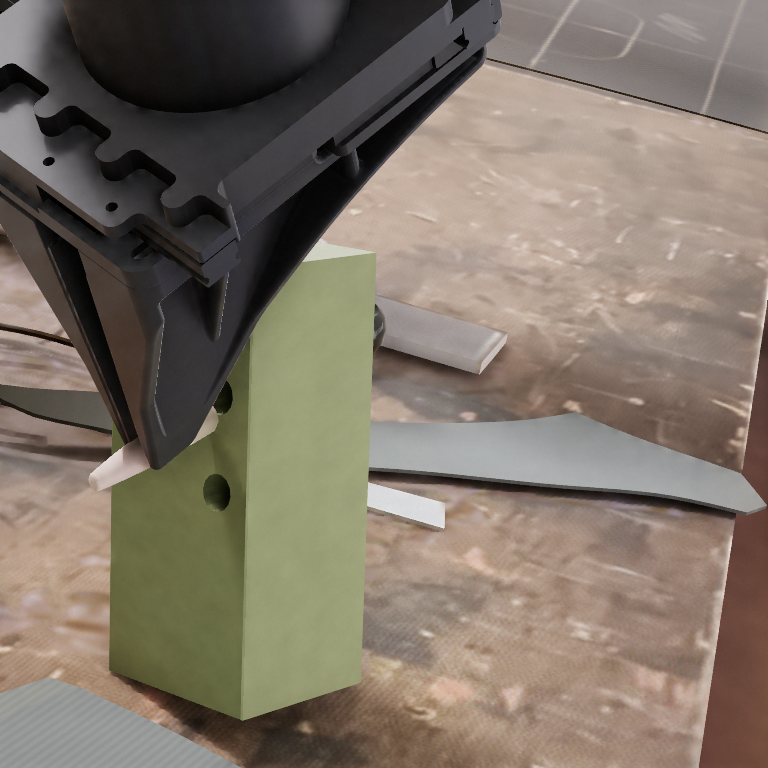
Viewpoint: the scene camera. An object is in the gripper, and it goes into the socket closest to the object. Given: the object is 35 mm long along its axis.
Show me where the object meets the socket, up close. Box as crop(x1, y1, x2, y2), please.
crop(70, 330, 260, 520)
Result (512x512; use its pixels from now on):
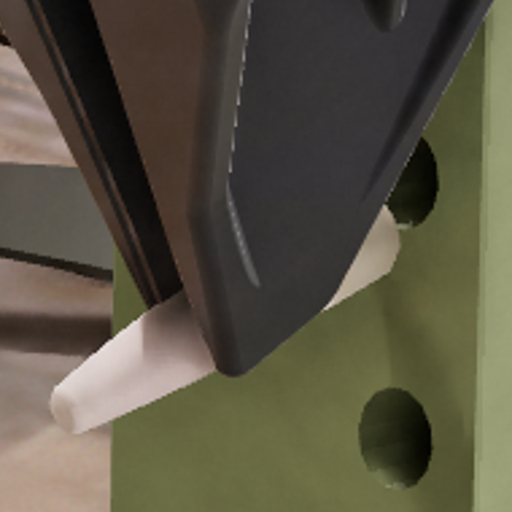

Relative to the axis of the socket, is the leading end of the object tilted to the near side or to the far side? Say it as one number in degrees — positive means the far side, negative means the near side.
-14.9

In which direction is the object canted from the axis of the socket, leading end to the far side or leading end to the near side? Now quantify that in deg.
14.9 degrees to the near side

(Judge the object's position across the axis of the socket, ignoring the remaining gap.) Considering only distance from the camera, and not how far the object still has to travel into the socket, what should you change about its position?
Move it closer to the camera

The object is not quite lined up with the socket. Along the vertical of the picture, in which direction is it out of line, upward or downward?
Downward

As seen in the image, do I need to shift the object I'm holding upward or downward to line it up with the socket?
upward

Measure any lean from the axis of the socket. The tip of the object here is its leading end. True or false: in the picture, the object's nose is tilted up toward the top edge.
True

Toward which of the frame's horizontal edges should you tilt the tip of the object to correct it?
Toward the bottom edge

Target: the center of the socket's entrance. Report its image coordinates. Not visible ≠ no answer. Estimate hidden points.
(401, 177)

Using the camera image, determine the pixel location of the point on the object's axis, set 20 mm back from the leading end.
(198, 327)

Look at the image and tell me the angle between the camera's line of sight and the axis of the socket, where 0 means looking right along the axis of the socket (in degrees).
47.7

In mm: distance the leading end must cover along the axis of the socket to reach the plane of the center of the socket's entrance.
1.4 mm

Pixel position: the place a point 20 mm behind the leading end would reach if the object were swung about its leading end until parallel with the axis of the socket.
(208, 254)

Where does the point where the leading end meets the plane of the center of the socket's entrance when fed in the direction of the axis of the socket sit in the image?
(392, 220)

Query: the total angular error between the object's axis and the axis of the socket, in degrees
22.9
